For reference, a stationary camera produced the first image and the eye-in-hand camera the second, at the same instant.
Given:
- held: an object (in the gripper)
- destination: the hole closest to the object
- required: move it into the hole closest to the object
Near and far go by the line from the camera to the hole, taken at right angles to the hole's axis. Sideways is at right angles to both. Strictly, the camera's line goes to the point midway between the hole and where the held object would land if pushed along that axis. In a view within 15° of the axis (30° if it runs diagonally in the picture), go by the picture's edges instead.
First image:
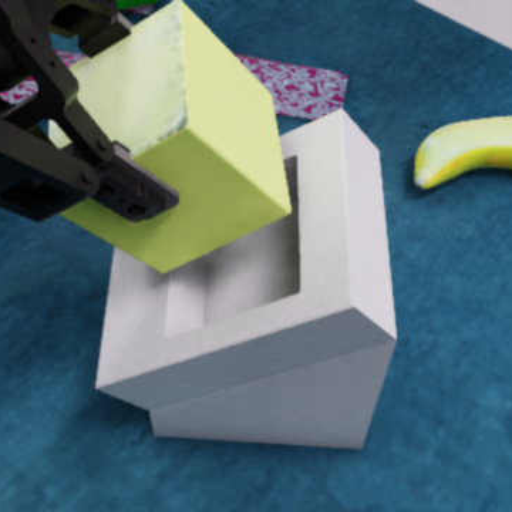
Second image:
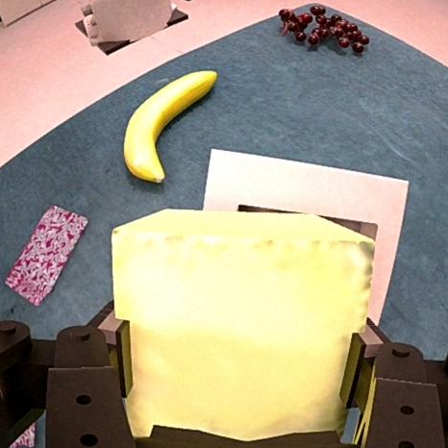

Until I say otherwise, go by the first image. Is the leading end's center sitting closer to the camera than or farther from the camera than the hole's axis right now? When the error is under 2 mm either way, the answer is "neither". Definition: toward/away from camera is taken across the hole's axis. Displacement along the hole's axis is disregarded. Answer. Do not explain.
Farther
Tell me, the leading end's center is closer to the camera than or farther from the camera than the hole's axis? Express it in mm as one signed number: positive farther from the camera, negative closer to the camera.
24
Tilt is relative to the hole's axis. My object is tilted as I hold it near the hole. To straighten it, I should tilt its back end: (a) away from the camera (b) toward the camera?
a
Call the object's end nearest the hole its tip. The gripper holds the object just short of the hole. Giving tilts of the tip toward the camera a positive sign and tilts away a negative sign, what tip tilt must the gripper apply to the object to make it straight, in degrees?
+3°
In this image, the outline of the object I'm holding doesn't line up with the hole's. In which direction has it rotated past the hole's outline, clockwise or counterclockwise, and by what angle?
Counterclockwise, 6°.
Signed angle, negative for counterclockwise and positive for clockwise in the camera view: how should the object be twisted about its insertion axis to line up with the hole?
6°
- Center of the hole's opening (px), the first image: (231, 245)
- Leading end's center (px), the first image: (219, 183)
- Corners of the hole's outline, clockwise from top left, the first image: (175, 206), (297, 153), (300, 292), (164, 338)
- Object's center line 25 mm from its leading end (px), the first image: (185, 156)
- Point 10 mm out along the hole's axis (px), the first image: (217, 235)
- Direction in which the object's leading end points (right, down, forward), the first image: [0.49, 0.40, 0.77]
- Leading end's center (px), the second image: (236, 284)
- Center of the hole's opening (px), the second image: (297, 284)
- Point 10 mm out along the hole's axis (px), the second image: (300, 291)
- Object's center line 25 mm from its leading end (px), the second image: (237, 303)
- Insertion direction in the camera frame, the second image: [0.03, -0.05, 1.00]
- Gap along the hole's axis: 9 mm
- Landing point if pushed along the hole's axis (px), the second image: (237, 279)
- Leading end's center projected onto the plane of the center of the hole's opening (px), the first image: (230, 192)
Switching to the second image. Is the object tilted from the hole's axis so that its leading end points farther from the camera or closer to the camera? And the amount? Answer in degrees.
1° farther
